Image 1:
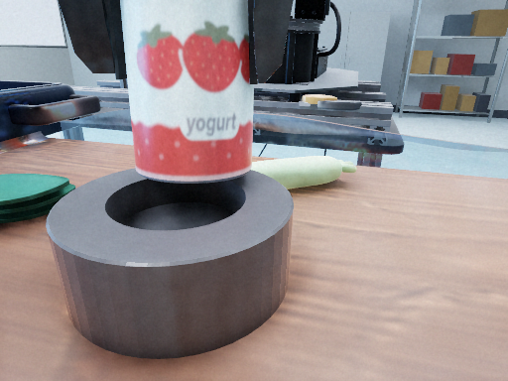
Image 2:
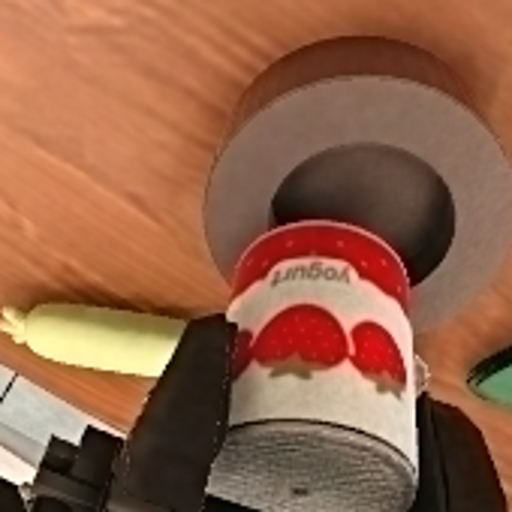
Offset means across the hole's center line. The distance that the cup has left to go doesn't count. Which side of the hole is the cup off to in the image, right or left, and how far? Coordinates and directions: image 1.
Right, 7 mm
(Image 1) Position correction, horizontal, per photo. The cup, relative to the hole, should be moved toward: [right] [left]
Left
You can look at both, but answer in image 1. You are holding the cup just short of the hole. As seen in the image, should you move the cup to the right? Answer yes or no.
No
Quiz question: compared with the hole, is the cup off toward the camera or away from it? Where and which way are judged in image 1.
Away from it
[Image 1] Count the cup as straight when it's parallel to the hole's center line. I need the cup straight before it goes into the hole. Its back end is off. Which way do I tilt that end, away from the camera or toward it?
Toward the camera.
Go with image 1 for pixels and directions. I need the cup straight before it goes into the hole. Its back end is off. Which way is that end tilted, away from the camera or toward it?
Away from the camera.
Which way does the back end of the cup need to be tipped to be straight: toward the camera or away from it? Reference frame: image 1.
The back end needs to be tipped toward the camera.
